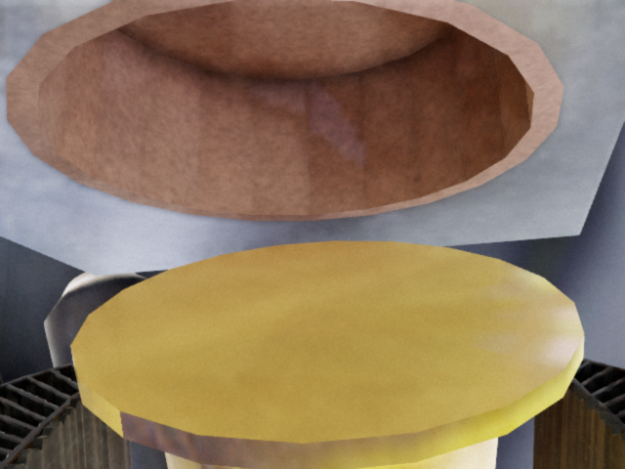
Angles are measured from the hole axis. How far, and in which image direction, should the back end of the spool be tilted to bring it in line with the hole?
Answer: 2.3° to the left
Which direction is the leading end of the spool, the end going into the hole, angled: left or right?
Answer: left
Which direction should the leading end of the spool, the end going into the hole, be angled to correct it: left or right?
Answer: right
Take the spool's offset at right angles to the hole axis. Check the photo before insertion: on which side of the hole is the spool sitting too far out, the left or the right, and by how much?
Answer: The right, 6 mm
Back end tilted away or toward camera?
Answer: away
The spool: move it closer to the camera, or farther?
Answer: Closer
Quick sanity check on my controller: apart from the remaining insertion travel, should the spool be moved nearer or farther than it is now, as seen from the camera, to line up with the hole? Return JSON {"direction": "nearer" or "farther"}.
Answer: {"direction": "nearer"}
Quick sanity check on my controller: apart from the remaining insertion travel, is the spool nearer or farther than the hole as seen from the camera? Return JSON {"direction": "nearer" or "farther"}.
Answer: {"direction": "farther"}
